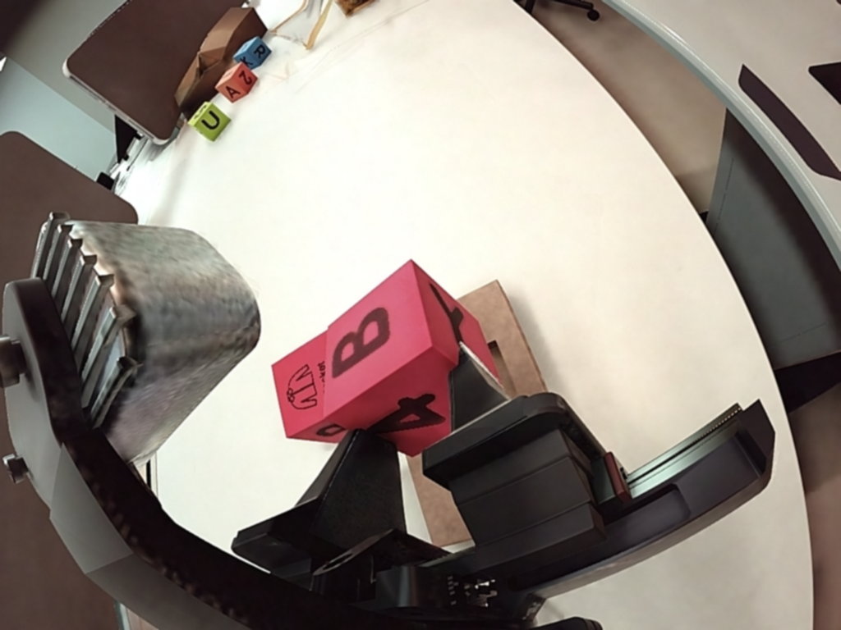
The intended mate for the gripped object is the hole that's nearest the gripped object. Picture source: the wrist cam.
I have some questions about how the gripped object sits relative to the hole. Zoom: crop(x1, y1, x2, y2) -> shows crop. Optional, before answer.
crop(320, 260, 580, 520)
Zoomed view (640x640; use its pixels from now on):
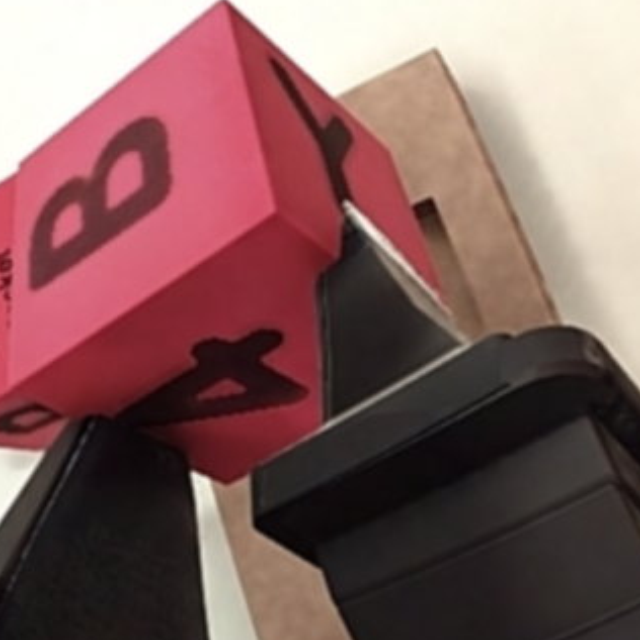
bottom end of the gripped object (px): (313, 314)
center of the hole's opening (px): (360, 358)
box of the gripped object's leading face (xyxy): [197, 149, 467, 488]
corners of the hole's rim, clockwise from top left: (216, 293), (432, 195), (524, 428), (285, 517)
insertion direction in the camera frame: [0.41, 0.33, 0.85]
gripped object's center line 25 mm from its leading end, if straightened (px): (258, 290)
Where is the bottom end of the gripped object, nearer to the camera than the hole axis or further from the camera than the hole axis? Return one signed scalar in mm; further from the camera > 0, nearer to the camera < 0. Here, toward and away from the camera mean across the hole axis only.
-0.3
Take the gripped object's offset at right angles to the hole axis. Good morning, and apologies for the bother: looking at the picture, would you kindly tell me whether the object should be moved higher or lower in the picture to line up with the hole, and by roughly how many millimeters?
Lower, by 4.5 mm
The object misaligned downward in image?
No
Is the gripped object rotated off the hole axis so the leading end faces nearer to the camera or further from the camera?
nearer
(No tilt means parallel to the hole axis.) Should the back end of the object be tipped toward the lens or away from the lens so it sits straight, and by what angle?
Toward the lens, 22°
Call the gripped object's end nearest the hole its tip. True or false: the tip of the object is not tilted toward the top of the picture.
True
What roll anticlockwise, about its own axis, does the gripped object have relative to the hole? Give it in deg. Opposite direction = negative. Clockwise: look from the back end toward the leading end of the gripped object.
4
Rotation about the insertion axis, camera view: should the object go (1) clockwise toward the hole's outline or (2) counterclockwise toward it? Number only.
1
